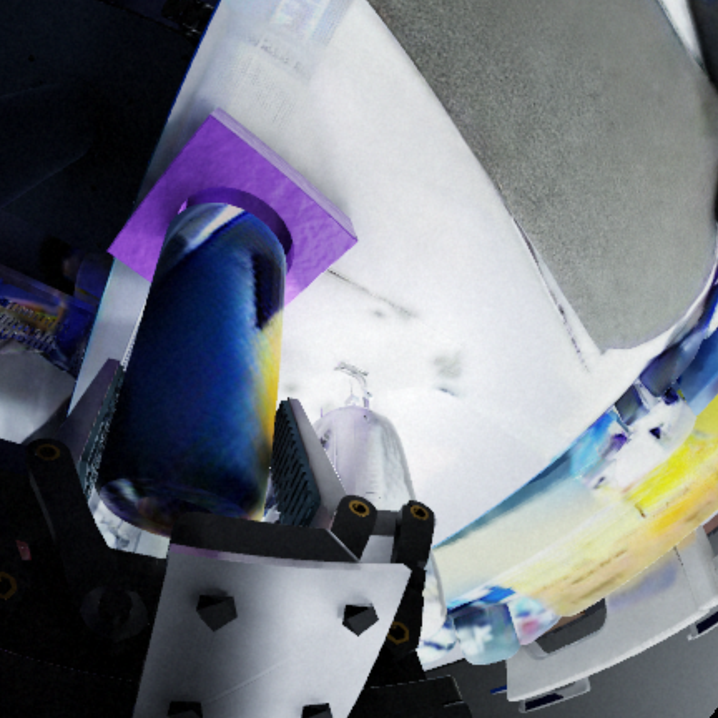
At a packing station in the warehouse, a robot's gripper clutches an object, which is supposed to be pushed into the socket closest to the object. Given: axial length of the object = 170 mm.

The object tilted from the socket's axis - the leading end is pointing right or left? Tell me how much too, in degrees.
left, 4°

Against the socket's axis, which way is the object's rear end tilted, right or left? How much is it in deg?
right, 4°

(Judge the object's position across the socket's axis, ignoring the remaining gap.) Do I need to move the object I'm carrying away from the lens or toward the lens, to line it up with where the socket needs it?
I need to move it toward the lens.

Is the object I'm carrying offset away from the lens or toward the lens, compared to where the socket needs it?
It's offset away from the lens.

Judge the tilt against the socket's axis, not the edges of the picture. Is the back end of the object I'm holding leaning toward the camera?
No.

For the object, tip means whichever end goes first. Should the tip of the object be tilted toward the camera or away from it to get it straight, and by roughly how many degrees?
Away from the camera, 4°
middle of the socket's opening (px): (235, 241)
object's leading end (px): (226, 252)
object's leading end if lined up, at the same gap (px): (233, 247)
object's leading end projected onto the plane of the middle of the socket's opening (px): (228, 245)
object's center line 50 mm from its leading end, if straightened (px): (215, 293)
